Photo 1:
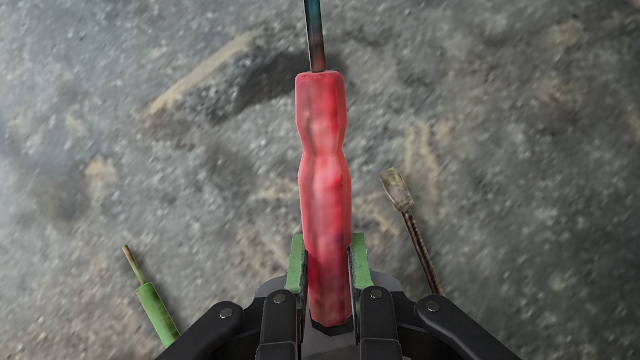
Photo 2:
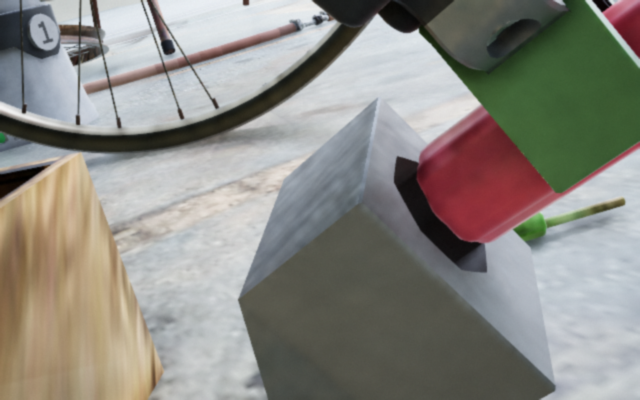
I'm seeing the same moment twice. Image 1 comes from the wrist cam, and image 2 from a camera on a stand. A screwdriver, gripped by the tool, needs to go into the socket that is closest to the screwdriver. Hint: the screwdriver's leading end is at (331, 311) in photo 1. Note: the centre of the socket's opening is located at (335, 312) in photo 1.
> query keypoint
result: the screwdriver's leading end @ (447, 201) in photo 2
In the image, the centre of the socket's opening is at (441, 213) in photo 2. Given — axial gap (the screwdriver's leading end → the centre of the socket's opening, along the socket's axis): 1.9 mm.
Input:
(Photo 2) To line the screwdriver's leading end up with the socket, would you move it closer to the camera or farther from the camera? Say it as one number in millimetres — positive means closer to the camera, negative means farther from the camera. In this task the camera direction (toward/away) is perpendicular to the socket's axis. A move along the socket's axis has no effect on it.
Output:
2

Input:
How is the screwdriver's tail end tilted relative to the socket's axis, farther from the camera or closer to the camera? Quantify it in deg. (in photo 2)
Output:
closer, 3 deg

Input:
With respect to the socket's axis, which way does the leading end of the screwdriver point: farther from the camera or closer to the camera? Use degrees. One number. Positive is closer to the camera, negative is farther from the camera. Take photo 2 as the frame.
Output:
-3

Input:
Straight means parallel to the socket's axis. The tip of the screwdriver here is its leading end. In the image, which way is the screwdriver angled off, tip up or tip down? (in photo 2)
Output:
Tip up

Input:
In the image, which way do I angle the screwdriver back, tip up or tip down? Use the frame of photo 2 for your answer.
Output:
Tip down

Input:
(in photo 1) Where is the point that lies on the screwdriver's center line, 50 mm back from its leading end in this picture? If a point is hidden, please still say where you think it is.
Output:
(326, 234)

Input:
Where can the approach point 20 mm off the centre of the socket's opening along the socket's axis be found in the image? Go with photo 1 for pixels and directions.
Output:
(331, 285)

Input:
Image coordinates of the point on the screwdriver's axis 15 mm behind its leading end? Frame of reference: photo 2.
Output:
(505, 161)

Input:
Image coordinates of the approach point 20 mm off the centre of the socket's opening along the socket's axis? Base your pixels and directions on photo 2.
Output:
(519, 155)

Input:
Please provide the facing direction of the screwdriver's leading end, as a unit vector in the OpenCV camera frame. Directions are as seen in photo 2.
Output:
[-0.69, 0.54, 0.49]

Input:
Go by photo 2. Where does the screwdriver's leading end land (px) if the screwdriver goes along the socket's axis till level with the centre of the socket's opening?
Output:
(440, 207)

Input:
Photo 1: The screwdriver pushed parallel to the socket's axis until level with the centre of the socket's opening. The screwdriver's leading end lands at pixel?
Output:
(331, 314)
